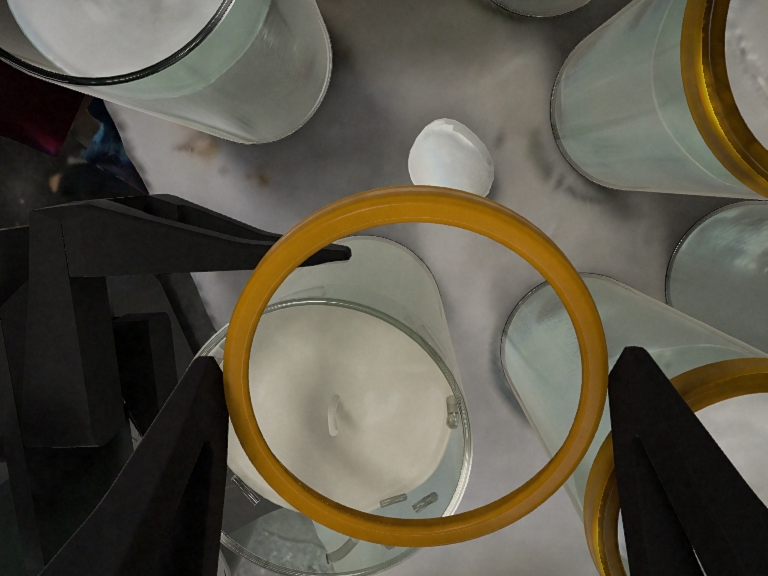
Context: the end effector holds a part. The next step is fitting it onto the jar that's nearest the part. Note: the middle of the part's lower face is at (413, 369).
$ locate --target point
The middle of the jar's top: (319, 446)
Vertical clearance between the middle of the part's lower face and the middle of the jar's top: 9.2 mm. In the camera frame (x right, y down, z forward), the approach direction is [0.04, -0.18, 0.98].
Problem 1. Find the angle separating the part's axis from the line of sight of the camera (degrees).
24

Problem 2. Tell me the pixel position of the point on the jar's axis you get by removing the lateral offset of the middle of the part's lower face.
(313, 465)

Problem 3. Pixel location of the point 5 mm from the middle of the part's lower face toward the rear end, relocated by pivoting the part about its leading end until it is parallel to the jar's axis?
(413, 377)

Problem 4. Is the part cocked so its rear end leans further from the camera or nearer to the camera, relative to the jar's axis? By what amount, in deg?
6 degrees further

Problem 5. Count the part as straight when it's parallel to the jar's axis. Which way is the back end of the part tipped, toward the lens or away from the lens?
Away from the lens

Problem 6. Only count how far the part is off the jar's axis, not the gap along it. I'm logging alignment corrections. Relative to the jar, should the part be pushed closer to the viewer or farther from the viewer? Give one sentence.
It should be pushed farther from the viewer.

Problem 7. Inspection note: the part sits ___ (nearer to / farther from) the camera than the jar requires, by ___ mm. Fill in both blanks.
Nearer to, 25 mm

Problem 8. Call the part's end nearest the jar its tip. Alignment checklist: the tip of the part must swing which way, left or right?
right

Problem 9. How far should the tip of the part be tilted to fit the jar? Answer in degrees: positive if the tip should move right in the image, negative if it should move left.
+2°

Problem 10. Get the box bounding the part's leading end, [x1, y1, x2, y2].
[231, 184, 599, 525]

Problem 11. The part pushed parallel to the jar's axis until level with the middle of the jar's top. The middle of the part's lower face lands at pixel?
(412, 356)

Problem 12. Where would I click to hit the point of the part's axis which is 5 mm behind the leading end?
(413, 379)

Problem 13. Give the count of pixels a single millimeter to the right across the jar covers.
4.4
